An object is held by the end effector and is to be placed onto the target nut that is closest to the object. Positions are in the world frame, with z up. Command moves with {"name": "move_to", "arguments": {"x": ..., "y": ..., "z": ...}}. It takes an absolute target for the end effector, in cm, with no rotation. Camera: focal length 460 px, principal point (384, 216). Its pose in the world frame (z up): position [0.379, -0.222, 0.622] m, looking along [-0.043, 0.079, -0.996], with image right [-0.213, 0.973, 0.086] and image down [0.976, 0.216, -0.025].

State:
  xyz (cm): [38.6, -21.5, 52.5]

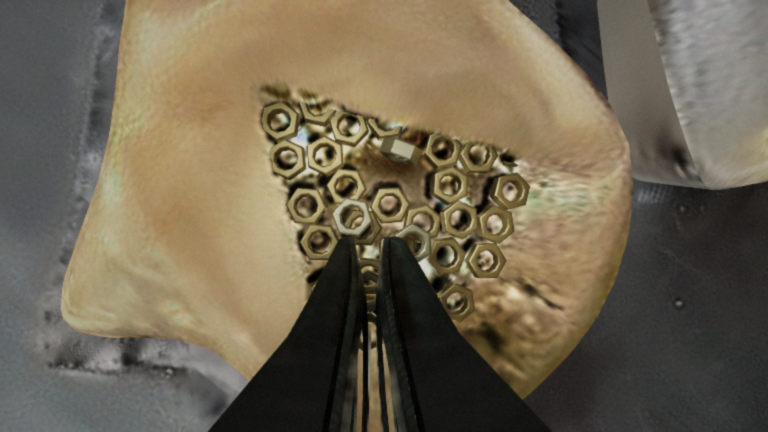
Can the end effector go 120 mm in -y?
{"name": "move_to", "arguments": {"x": 38.6, "y": -33.5, "z": 52.5}}
